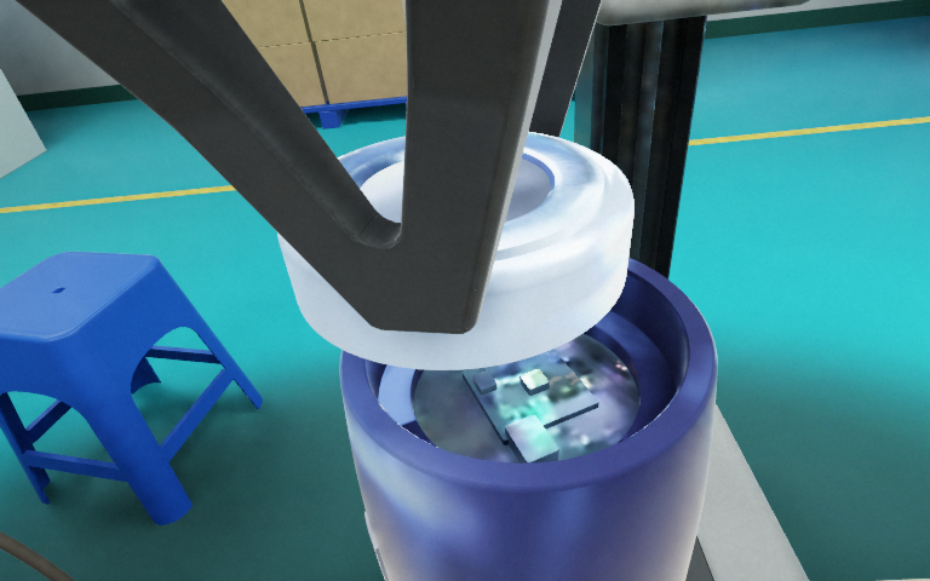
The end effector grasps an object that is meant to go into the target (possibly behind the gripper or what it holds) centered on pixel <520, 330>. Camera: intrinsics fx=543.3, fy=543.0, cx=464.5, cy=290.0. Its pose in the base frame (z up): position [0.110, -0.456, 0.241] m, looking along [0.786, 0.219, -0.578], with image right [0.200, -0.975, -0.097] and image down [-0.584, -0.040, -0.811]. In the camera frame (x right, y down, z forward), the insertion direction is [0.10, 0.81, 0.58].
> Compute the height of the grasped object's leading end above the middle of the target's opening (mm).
16.1 mm

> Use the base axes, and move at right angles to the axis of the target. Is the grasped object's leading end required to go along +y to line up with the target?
No

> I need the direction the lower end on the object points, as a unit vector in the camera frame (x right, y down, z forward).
[0.07, 0.82, 0.58]

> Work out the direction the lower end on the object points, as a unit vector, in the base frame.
[-0.01, 0.03, -1.00]

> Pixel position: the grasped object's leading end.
[459, 257]

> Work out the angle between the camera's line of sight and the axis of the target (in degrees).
50°

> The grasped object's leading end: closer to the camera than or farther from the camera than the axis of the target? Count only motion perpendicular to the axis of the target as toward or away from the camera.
Farther

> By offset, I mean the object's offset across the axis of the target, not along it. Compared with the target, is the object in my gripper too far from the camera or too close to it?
It's too far from the camera.

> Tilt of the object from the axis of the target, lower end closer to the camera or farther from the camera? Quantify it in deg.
0°

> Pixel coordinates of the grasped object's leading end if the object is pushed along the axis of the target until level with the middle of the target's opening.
[467, 325]

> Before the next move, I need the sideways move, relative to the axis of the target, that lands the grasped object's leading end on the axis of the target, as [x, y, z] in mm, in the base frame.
[-0.7, -10.8, 0.0]

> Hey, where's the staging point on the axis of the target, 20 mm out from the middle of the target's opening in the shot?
[516, 243]
